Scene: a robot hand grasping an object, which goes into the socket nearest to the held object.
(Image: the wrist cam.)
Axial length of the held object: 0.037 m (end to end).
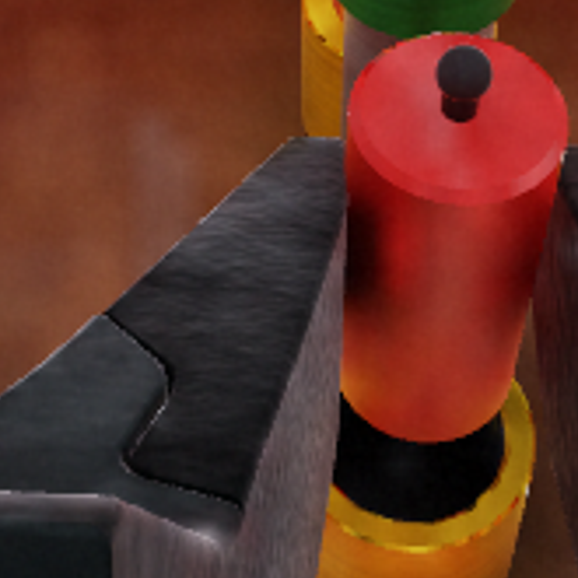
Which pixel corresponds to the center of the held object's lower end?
(422, 364)

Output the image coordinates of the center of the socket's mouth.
(410, 429)

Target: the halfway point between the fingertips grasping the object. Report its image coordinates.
(435, 215)

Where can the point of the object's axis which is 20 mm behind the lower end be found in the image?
(443, 217)

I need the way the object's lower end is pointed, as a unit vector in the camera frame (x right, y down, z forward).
[0.01, 0.68, 0.74]

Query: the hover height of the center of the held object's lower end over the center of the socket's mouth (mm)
6

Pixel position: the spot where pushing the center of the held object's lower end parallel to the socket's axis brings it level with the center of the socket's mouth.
(417, 401)

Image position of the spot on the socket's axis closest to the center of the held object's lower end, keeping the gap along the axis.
(414, 393)

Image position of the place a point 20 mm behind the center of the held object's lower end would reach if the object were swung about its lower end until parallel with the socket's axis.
(439, 215)

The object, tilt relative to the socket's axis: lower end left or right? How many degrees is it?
0.9° left

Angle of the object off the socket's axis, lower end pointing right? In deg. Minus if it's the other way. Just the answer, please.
-0.9

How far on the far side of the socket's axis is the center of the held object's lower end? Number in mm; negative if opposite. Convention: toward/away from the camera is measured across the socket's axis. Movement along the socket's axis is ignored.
3

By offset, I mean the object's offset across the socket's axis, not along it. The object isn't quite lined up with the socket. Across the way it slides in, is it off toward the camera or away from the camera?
away
